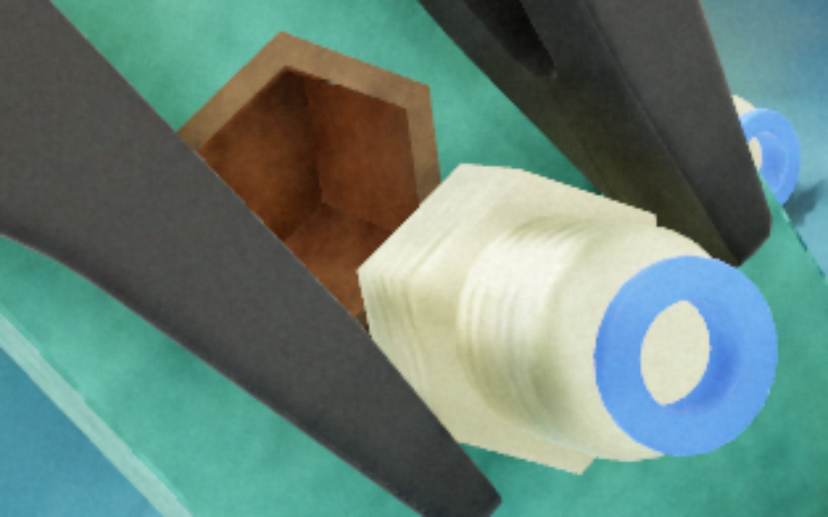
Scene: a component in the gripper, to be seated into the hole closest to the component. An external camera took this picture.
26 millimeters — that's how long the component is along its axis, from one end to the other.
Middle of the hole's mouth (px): [306, 208]
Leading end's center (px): [487, 309]
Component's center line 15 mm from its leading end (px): [597, 335]
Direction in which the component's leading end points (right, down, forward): [-0.41, -0.11, 0.90]
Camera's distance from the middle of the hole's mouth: 15.2 cm
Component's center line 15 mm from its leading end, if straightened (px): [626, 371]
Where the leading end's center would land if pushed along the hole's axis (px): [338, 242]

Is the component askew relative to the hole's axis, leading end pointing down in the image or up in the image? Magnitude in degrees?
5° down

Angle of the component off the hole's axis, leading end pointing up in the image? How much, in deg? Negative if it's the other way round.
-5

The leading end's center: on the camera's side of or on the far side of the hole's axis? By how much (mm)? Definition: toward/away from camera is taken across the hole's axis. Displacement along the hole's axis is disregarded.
3 mm to the far side

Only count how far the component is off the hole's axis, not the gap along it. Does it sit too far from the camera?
Yes.

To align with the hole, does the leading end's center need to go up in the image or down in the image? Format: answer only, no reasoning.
Up

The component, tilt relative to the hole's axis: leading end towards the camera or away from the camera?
Away

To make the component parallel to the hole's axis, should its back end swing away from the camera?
Yes
